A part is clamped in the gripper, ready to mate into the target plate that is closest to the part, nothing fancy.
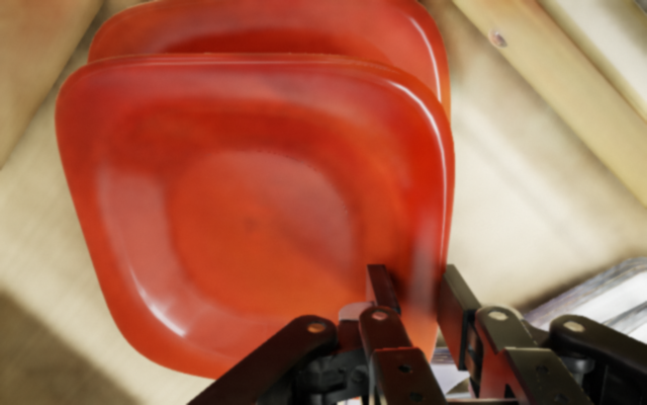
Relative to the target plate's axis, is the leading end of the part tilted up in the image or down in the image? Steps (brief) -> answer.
Leading end at [260, 237]
10 mm back along its center line: [251, 250]
If it were straight, that would be at [252, 247]
The difference has a component of 2.9 px down in the image
At about 2.26 px/mm, that's 2.9 / 2.26 = 1.3 mm
Its tail end leans asin(1.3 / 10) = 7° that way, so its leading end points up in the image
Answer: Up

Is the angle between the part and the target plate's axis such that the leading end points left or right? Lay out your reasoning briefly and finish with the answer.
Leading end at [260, 237]
10 mm back along its center line: [251, 250]
If it were straight, that would be at [252, 247]
The difference has a component of 1.1 px left
At about 2.39 px/mm, that's 1.1 / 2.39 = 0.5 mm
Its tail end leans asin(0.5 / 10) = 3° that way, so its leading end points right
Answer: Right

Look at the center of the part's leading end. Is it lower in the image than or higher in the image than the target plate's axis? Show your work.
Leading end at [260, 237], target plate at [263, 187]
Gap along the axis ≈ 14.2 mm
Pushed straight in, it lands at [269, 224]
Its miss has a component of 37.1 px down in the image
Scale that way ≈ 2.1 px/mm
Offset = 37.1 / 2.1 = 17.7 mm
Answer: Lower

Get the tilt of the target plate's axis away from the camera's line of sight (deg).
24 degrees

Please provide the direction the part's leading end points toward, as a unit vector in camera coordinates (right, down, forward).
[0.20, -0.44, 0.87]
